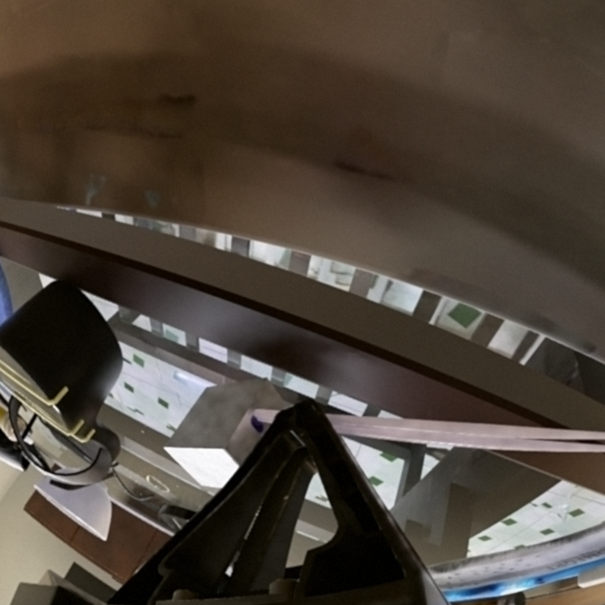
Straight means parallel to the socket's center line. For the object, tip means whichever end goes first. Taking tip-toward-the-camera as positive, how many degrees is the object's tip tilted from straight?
-10 degrees
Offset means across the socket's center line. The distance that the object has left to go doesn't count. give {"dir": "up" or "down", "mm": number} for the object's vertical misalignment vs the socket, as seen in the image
{"dir": "up", "mm": 3}
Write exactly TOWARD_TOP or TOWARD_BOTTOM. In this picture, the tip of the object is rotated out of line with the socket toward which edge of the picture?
TOWARD_TOP
